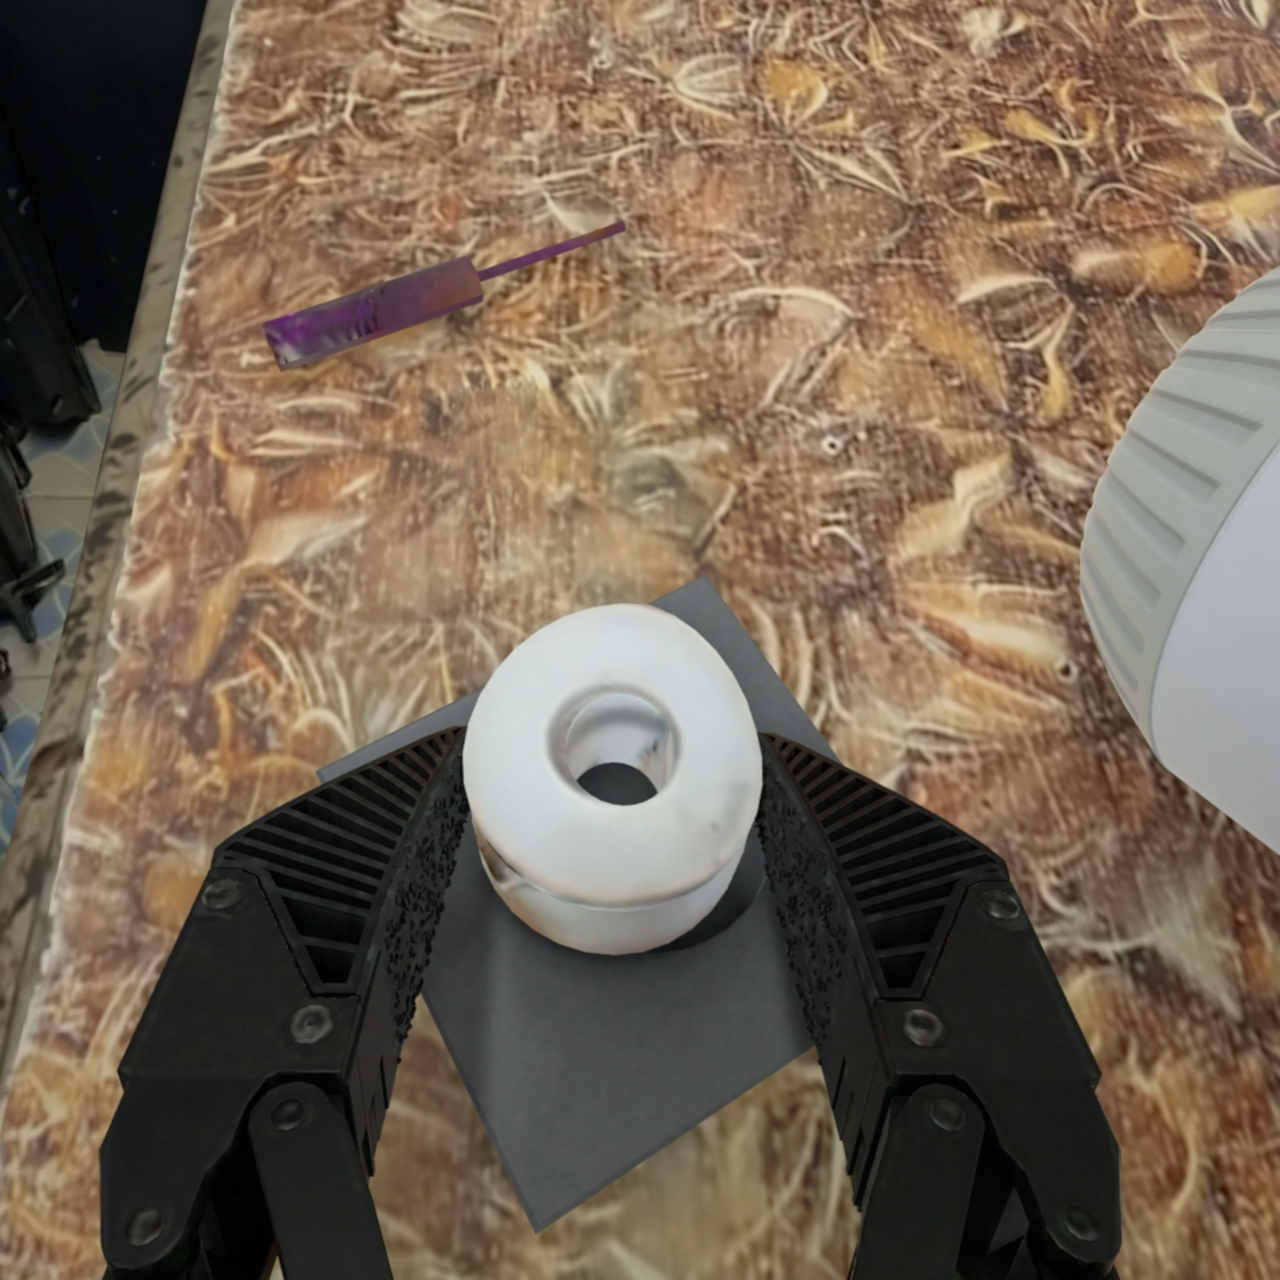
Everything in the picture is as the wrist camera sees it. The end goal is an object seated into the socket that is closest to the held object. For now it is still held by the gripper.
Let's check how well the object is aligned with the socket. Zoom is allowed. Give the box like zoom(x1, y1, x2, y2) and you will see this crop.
zoom(350, 460, 1000, 1110)
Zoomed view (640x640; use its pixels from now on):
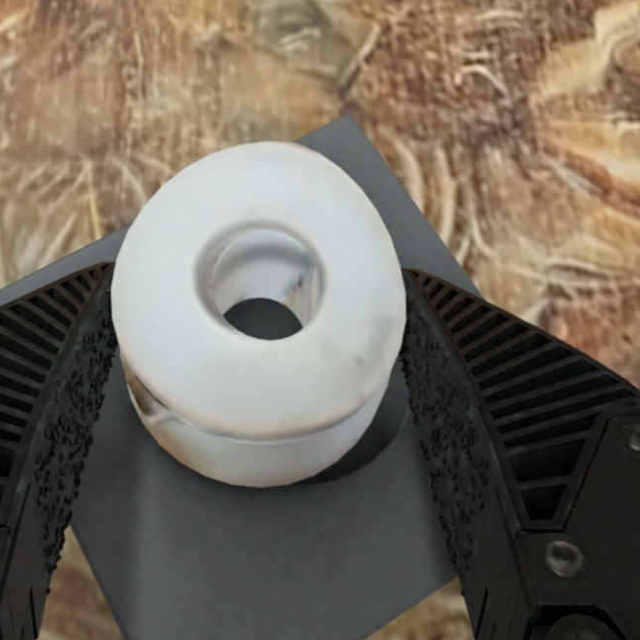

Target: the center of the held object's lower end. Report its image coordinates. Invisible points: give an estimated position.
(261, 342)

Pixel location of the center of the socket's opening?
(297, 342)

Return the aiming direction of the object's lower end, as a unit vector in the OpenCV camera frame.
[-0.06, 0.50, 0.87]

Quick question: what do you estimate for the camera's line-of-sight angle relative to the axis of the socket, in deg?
18.4°

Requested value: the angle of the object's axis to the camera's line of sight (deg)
20.3°

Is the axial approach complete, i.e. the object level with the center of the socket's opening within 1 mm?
No

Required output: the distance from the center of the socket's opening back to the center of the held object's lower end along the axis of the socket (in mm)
5.4 mm

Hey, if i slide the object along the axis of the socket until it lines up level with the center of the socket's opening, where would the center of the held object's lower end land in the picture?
(260, 351)

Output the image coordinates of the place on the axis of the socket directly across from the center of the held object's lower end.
(298, 334)

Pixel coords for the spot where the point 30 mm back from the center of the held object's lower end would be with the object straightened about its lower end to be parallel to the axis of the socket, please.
(263, 285)

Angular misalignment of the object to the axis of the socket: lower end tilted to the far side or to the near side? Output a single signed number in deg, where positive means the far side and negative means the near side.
-2.1

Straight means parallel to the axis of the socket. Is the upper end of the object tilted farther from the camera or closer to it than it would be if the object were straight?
farther

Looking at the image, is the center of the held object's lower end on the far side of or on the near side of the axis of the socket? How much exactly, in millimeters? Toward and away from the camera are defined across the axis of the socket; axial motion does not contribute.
Near side, 2.5 mm

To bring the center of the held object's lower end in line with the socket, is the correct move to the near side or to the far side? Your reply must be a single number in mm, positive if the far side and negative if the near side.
+2.5

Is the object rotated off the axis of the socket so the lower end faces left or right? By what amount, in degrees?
Left, 1.0°

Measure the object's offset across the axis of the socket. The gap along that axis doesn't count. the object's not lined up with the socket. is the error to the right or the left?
to the left
